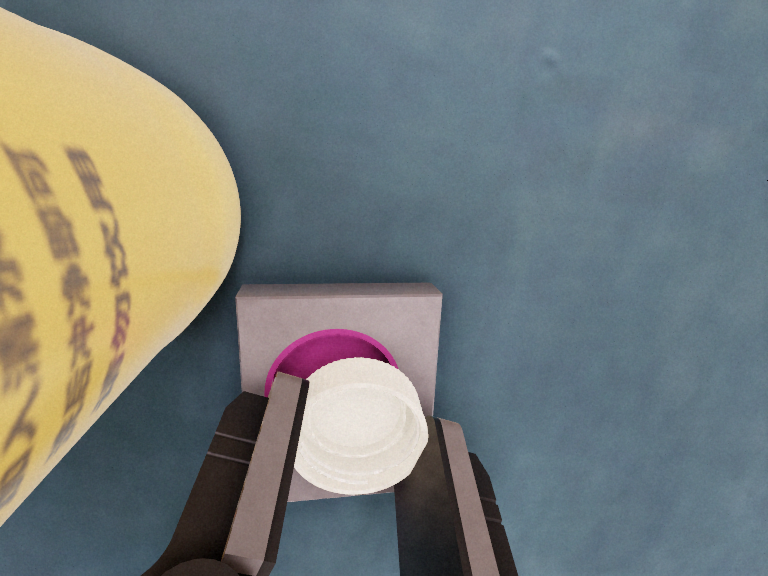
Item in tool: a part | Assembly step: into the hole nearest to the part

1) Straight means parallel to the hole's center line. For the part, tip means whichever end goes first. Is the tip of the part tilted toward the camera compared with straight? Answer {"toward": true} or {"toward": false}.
{"toward": true}

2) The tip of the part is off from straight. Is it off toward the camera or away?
toward

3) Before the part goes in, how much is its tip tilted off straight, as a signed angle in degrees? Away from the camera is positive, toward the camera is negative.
-6°

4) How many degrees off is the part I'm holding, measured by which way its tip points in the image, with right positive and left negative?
5°

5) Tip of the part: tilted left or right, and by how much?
Right by 5°

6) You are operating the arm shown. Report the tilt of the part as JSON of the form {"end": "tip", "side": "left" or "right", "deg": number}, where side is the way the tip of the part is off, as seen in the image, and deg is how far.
{"end": "tip", "side": "right", "deg": 5}

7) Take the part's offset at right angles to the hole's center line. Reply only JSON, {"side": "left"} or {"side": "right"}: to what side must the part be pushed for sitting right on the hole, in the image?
{"side": "left"}

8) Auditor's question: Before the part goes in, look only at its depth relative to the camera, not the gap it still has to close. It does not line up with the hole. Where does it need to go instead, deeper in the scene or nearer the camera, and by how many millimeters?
Nearer the camera, 1 mm
